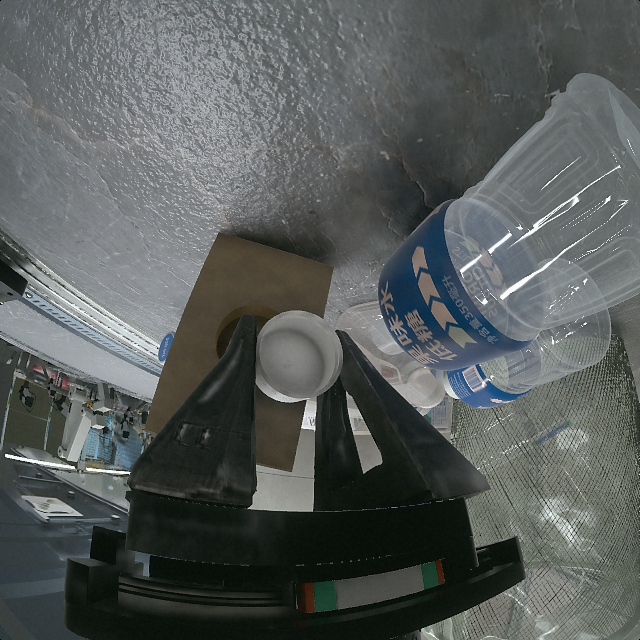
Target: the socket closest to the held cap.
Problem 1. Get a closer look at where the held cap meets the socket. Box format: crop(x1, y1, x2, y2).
crop(200, 300, 410, 510)
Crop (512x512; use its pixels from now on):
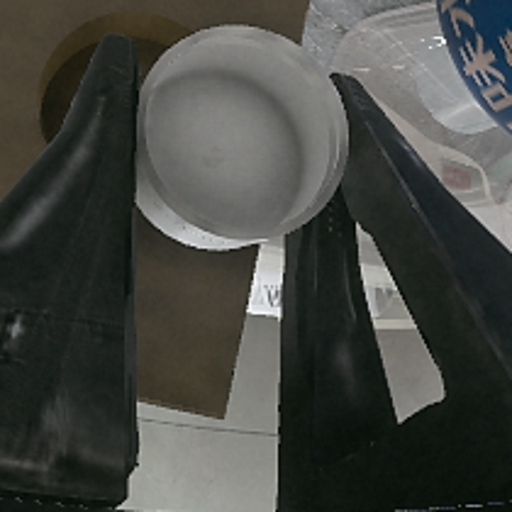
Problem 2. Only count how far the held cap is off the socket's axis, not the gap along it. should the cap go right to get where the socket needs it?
no
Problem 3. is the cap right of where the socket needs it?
yes
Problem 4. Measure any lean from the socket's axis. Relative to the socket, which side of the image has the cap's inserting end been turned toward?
Left
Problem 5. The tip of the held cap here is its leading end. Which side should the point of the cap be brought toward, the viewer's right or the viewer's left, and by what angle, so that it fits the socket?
The viewer's right, 3°
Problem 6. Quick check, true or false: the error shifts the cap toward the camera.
True
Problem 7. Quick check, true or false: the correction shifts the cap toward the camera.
False
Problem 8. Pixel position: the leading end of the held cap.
(213, 158)
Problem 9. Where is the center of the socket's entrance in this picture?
(135, 101)
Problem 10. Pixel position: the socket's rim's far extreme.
(174, 20)
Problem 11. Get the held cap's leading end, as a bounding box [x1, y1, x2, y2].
[122, 71, 301, 249]
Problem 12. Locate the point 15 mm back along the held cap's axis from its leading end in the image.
(236, 137)
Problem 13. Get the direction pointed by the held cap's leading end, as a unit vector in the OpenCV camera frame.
[-0.31, 0.33, 0.89]
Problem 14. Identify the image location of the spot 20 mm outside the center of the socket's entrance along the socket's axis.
(146, 61)
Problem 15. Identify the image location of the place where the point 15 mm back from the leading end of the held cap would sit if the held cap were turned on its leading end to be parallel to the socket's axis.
(232, 132)
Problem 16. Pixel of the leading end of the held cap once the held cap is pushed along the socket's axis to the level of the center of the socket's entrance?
(199, 178)
